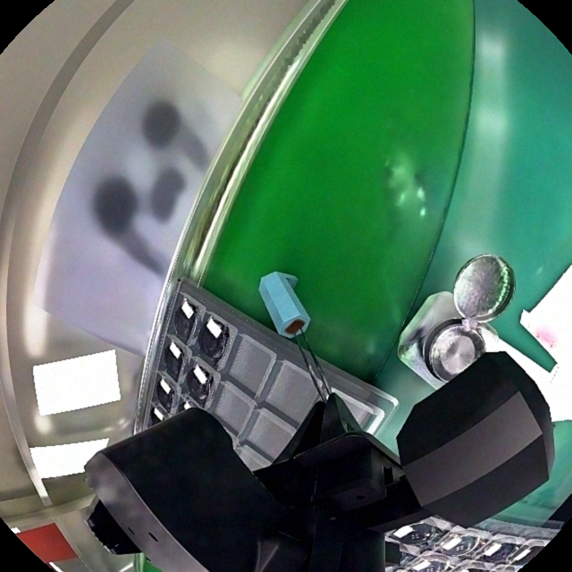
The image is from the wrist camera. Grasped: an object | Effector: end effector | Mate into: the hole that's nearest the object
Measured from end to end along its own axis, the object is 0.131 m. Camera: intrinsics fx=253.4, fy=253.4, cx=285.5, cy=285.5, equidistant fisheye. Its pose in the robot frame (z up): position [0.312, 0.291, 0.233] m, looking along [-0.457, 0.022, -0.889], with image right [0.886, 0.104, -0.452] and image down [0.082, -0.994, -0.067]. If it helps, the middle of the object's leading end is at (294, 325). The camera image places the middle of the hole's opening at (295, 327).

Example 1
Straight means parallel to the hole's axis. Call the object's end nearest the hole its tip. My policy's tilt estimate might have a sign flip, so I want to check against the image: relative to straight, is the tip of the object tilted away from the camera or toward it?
The tip is tilted toward the camera.
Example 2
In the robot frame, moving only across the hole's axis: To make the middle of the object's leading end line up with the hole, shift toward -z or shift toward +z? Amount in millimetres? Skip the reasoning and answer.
-z, 3.1 mm
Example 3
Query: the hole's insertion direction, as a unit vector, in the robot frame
[-0.69, 0.59, -0.42]
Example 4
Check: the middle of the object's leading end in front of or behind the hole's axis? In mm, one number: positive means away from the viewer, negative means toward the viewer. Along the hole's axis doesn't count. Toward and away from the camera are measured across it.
-4.1
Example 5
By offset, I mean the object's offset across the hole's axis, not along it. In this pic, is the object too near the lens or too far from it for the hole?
Too near
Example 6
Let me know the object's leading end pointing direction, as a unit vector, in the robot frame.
[-0.64, 0.66, -0.38]
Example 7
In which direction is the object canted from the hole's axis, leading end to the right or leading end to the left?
Right
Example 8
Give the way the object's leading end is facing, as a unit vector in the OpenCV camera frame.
[-0.33, -0.69, 0.65]
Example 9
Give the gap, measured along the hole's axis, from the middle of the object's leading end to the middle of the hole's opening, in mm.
1.1 mm
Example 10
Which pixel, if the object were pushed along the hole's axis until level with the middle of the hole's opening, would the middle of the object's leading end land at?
(294, 324)
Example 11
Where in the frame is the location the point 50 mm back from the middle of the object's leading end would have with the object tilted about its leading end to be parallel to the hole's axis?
(323, 378)
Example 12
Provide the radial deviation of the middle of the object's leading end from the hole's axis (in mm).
4.1 mm
